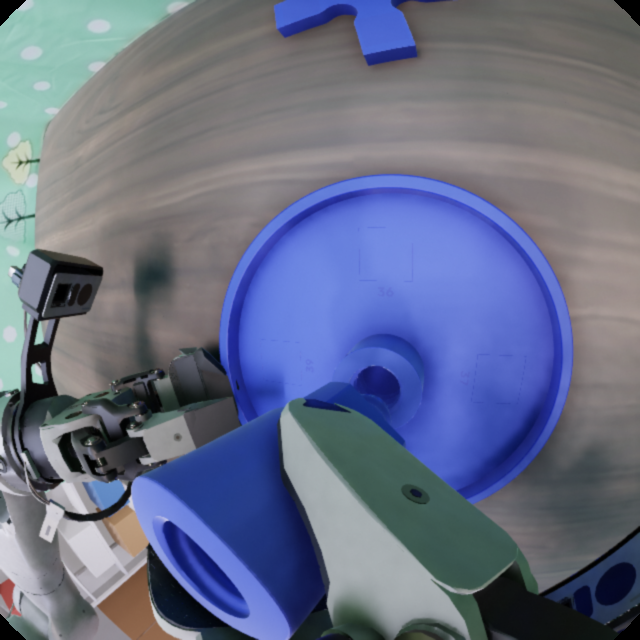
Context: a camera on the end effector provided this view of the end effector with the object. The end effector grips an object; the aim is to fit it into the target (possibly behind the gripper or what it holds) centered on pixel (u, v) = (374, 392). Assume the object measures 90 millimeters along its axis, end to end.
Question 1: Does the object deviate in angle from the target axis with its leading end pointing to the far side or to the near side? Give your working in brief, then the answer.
If it were straight, the object would be seen about 31° from end-on
It's seen about 30° from end-on
Its tail end leans 31 - 30 = 1° to the near side, so its leading end points to the far side
=> far side
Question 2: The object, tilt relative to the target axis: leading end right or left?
right
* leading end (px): [369, 412]
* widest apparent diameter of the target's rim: 55 px
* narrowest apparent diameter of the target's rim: 49 px
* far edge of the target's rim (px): [364, 413]
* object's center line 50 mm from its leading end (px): [305, 477]
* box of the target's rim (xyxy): [347, 365, 402, 416]
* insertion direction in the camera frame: [0.36, -0.19, 0.91]
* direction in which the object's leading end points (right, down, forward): [0.49, -0.10, 0.87]
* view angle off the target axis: 27 degrees
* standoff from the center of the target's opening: 17.7 mm
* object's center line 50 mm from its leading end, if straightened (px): [328, 495]
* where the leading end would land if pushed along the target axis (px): [377, 394]
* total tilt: 9 degrees
